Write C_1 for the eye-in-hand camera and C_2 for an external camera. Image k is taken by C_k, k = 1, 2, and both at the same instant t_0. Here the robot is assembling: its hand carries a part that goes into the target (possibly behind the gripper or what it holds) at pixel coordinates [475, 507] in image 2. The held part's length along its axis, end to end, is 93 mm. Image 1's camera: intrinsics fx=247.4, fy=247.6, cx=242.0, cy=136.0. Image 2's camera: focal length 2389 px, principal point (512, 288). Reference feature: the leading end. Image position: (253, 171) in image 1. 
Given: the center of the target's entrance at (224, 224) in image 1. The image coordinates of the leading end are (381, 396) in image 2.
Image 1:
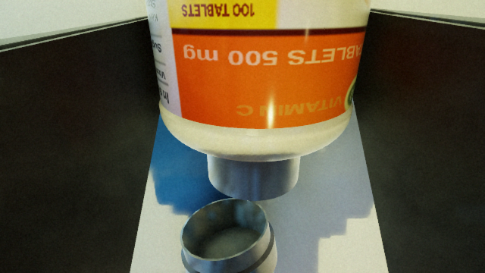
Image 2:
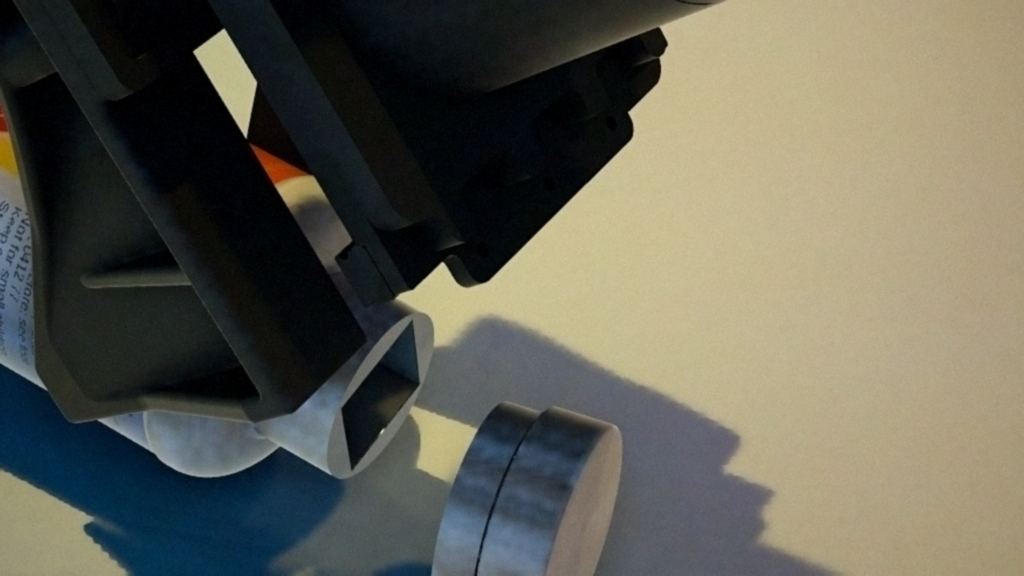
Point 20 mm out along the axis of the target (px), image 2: (364, 471)
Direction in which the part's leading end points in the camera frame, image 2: [0.84, 0.44, -0.33]

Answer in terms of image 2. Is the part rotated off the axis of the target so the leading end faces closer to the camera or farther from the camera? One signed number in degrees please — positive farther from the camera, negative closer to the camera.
-3.5

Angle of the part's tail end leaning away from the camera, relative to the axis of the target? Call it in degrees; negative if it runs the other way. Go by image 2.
+3.5
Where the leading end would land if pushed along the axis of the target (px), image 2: (512, 437)

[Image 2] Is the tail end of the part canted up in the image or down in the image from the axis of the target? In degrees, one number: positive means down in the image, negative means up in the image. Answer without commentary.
-10.7

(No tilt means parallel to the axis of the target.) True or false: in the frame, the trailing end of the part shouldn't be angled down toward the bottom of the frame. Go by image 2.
False
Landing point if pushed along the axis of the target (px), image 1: (262, 224)
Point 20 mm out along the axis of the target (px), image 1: (213, 182)

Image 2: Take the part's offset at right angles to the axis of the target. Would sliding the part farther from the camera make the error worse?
Yes

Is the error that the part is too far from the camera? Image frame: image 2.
Yes
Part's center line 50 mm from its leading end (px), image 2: (151, 268)
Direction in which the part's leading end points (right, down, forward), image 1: [0.00, 0.90, 0.44]

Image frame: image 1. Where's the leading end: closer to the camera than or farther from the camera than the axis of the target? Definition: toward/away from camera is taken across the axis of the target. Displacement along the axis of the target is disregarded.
Closer

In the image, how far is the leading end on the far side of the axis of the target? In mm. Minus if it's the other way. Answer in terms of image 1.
-6
